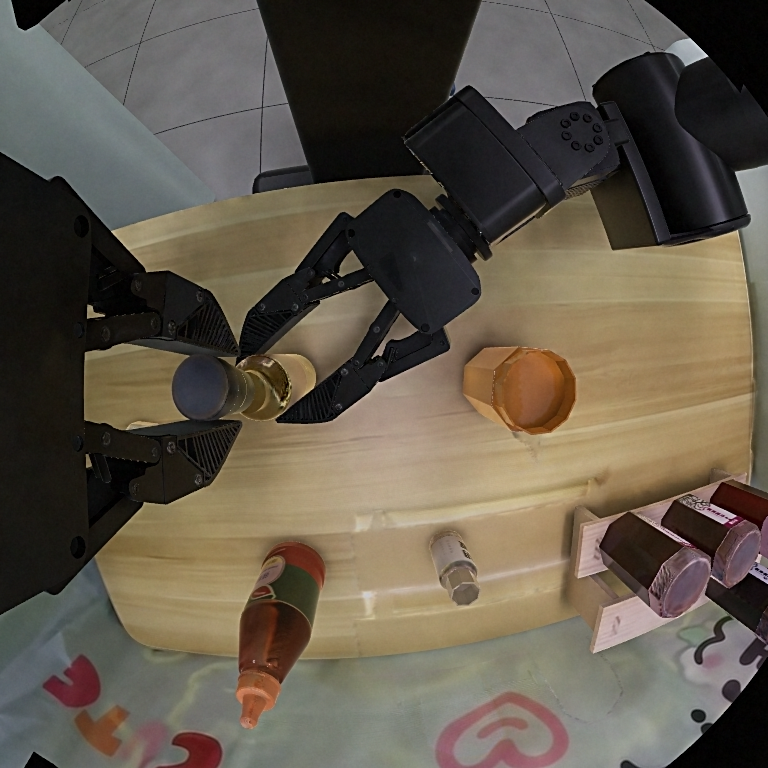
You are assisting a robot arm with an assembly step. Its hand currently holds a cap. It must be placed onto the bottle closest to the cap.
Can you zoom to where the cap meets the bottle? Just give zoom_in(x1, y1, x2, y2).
zoom_in(180, 340, 290, 450)
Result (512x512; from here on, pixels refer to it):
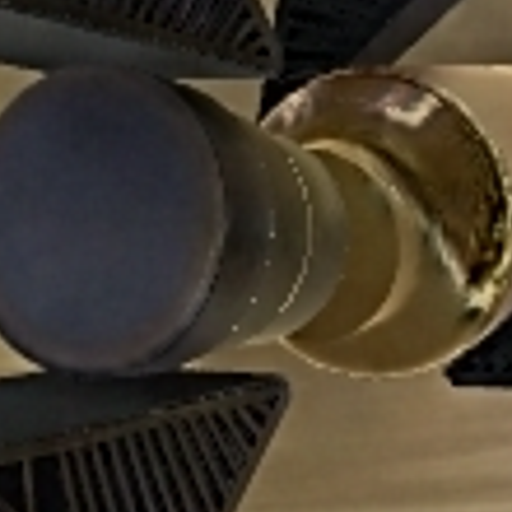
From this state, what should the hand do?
Swing the cap's tail end 8° toward the bottom of the picture, pivoting on its leading end. Move the cap 3.1 mm toward the bottom of the picture and 5.1 mm nearer to the camera. Then slide it straight on.
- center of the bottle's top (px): [308, 245]
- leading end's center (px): [253, 237]
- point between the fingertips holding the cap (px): [180, 223]
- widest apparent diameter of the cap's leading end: 211 px
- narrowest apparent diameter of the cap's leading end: 186 px
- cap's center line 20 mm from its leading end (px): [186, 232]
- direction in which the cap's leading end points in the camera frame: [0.02, 0.05, 1.00]
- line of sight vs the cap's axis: 24°
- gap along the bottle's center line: 5.0 mm
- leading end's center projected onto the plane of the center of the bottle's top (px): [266, 233]
